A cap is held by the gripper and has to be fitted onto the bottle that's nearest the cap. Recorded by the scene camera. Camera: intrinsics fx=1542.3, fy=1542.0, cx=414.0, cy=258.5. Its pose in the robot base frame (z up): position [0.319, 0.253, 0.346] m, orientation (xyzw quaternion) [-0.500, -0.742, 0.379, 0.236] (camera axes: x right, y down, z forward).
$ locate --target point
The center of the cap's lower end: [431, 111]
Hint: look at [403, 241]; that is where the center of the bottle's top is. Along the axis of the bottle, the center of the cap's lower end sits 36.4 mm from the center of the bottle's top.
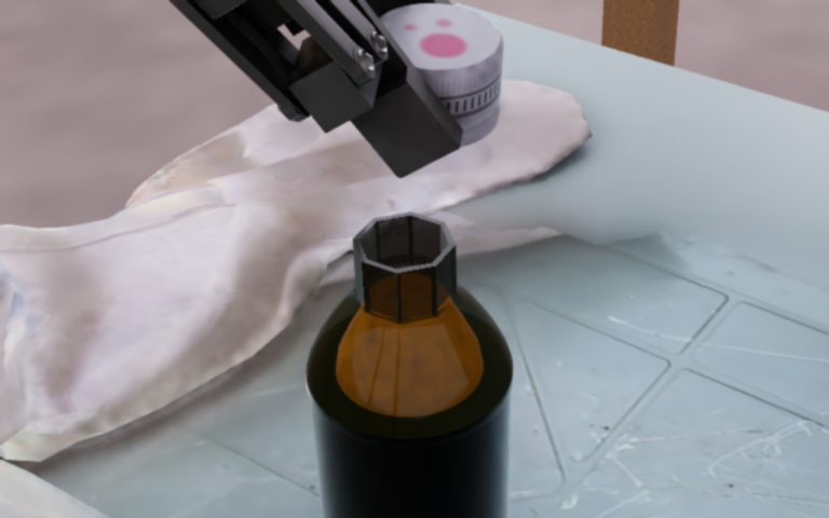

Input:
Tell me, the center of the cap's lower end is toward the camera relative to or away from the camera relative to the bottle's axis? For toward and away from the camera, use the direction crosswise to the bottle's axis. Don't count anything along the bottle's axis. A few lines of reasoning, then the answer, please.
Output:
Lower end at [431, 111], bottle at [403, 241]
Gap along the axis ≈ 36.4 mm
Pushed straight on, it lands at [434, 248]
Its miss has a component of 7.7 px toward the camera
Scale that way ≈ 2.61 px/mm
Offset = 7.7 / 2.61 = 3.0 mm
=> toward
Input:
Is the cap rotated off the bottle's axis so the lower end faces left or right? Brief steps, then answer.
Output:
Lower end at [431, 111]
10 mm back along its center line: [433, 70]
If it were straight, that would be at [429, 69]
The difference has a component of 3.3 px right
At about 4.79 px/mm, that's 3.3 / 4.79 = 0.7 mm
Its upper end leans asin(0.7 / 10) = 4° that way, so its lower end points left
=> left
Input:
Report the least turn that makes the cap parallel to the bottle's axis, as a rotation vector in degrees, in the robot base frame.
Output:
[4, 0, 0]
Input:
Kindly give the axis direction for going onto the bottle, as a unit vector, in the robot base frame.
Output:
[0.00, 0.00, -1.00]
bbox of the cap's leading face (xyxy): [362, 74, 499, 150]
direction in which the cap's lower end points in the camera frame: [-0.04, 0.78, 0.63]
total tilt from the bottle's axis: 4 degrees
